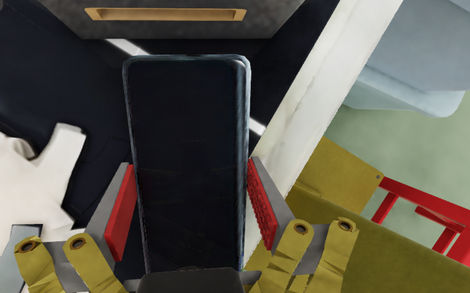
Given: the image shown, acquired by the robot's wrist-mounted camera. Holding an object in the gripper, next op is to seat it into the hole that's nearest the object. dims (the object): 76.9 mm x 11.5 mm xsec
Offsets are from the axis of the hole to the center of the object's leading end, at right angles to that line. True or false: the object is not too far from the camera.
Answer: False

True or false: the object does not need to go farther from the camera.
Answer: True

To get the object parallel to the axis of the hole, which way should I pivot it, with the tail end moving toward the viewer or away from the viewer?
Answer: toward

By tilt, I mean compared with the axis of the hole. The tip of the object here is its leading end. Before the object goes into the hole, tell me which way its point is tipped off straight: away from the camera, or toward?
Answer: Toward

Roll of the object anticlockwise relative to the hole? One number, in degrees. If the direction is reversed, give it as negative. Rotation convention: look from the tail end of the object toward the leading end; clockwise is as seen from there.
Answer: +2

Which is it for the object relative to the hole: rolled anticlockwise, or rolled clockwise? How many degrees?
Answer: 2° anticlockwise
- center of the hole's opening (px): (168, 14)
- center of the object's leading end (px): (186, 55)
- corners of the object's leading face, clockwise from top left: (126, 54), (245, 52), (241, 56), (131, 58)
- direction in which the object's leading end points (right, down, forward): [-0.03, -0.97, -0.24]
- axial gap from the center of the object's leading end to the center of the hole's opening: 21.8 mm
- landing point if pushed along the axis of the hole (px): (184, 16)
